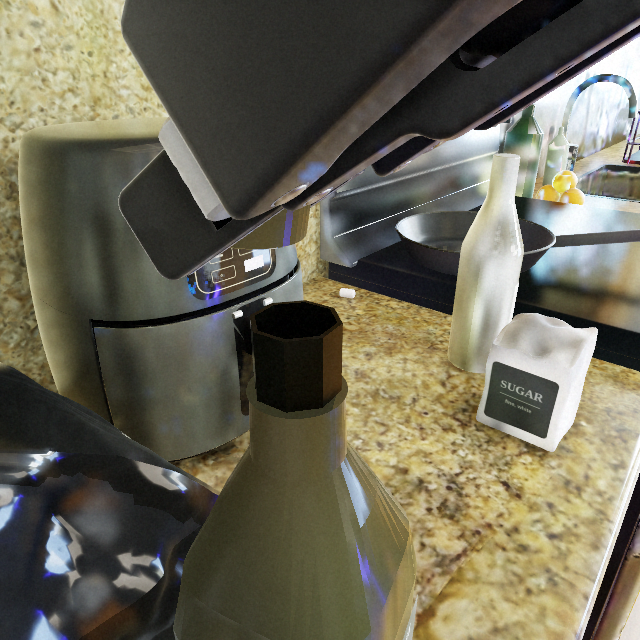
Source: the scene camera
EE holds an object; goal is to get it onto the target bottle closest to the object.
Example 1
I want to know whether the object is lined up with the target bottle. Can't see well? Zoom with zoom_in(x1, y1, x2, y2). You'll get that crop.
zoom_in(80, 120, 440, 480)
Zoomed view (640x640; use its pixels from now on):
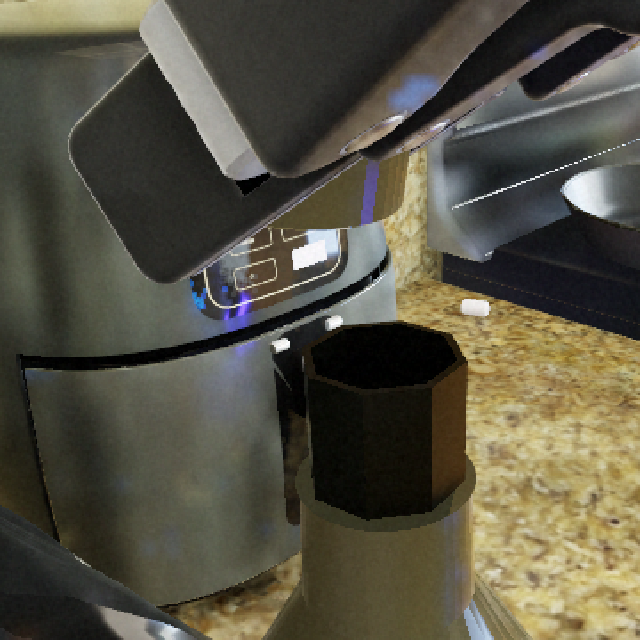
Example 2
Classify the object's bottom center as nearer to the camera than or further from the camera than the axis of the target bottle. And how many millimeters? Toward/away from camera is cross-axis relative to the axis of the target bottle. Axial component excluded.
nearer, 7 mm
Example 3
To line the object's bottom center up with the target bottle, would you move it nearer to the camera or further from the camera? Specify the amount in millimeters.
further, 7 mm
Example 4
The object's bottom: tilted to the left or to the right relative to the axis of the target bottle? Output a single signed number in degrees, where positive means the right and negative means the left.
-8.2
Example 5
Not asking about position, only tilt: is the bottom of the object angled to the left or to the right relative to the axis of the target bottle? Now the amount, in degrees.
left, 8.2°
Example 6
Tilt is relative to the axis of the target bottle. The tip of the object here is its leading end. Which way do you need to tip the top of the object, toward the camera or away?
away
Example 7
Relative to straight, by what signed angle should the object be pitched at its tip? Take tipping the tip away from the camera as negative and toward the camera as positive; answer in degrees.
+3.3°
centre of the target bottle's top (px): [382, 354]
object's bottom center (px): [284, 187]
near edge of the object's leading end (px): [279, 231]
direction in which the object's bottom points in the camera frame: [-0.15, 0.87, 0.48]
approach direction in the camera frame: [0.00, 0.90, 0.44]
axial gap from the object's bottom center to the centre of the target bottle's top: 29 mm
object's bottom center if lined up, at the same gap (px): [377, 171]
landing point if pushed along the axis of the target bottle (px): [298, 379]
